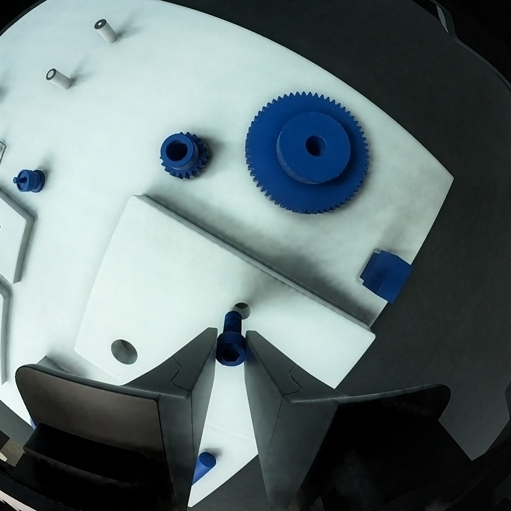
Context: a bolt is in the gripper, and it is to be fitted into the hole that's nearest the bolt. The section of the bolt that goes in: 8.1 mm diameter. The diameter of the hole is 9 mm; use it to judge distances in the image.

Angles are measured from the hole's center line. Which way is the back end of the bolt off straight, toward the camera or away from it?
Away from the camera, by 8°.
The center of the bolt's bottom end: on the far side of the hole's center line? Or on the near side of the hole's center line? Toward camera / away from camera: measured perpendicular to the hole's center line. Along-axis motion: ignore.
Far side
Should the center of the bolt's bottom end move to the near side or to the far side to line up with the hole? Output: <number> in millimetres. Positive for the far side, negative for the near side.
-2.1
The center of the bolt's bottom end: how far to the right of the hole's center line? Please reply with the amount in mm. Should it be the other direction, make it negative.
-3.8
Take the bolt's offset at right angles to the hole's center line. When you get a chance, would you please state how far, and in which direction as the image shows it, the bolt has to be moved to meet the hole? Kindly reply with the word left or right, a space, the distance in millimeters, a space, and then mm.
right 3.8 mm
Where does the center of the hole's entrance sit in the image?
(241, 311)
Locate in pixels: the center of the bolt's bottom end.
(233, 317)
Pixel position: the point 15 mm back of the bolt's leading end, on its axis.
(231, 335)
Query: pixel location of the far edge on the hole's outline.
(241, 319)
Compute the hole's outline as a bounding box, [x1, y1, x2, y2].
[232, 302, 250, 319]
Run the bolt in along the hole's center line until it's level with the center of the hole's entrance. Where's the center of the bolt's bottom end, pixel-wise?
(233, 314)
